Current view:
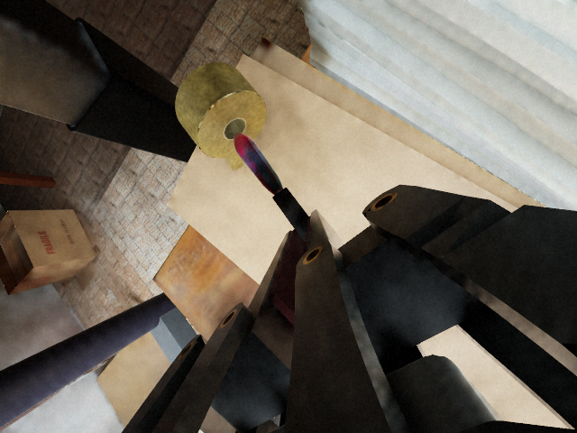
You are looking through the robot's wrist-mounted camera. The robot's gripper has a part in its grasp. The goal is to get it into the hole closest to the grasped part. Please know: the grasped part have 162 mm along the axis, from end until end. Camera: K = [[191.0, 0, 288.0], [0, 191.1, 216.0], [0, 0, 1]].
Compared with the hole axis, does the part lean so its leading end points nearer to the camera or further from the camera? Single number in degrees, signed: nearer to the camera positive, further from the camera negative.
-10
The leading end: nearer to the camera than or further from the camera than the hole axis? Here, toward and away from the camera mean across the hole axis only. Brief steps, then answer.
Leading end at [238, 137], hole at [235, 129]
Gap along the axis ≈ 9.7 mm
Pushed straight in, it lands at [232, 129]
Its miss has a component of 2.1 px nearer to the camera
Scale that way ≈ 0.8 px/mm
Offset = 2.1 / 0.8 = 2.6 mm
=> nearer
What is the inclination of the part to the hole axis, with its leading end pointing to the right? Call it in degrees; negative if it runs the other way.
2
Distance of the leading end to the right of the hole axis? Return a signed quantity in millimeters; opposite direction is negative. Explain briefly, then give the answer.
Leading end at [238, 137], hole at [235, 129]
Gap along the axis ≈ 9.7 mm
Pushed straight in, it lands at [232, 129]
Its miss has a component of 2.3 px to the left
Scale that way ≈ 1.21 px/mm
Offset = 2.3 / 1.21 = 1.9 mm
=> -1.9
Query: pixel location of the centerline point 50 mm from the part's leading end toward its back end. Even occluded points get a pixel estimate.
[271, 181]
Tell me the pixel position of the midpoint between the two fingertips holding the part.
[311, 236]
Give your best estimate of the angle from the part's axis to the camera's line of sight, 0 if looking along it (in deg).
47°
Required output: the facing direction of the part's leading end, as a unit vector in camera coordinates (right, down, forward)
[-0.56, -0.77, 0.30]
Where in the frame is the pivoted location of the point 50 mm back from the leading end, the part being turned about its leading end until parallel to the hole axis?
[276, 183]
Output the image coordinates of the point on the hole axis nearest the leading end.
[241, 137]
